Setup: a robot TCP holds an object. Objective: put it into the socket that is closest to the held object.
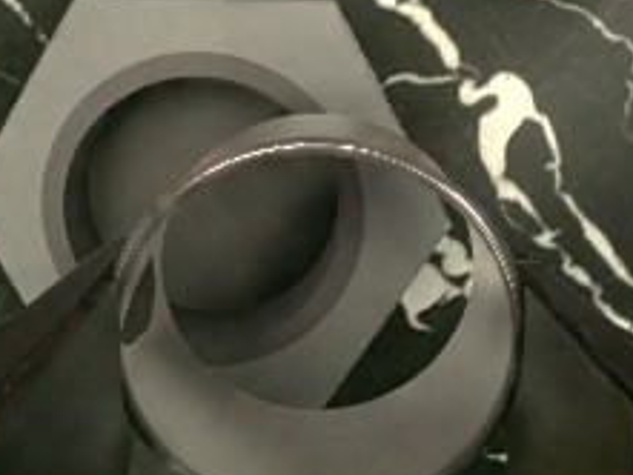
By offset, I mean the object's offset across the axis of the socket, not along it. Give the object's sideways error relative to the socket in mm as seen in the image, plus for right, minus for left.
+24.7 mm

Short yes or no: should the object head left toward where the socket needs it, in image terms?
Yes

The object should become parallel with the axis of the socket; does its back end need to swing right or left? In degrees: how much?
0°

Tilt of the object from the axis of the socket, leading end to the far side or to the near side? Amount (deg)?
0°

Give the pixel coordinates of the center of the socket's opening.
(198, 216)

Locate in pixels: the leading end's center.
(317, 271)

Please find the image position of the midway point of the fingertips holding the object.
(315, 239)

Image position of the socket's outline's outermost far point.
(168, 340)

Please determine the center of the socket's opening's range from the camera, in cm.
18.7 cm

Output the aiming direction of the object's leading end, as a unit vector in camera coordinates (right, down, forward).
[-0.01, -0.14, 0.99]

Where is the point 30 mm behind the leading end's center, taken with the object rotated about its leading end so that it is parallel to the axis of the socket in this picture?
(314, 337)

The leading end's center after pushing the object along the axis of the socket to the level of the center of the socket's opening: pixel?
(318, 227)
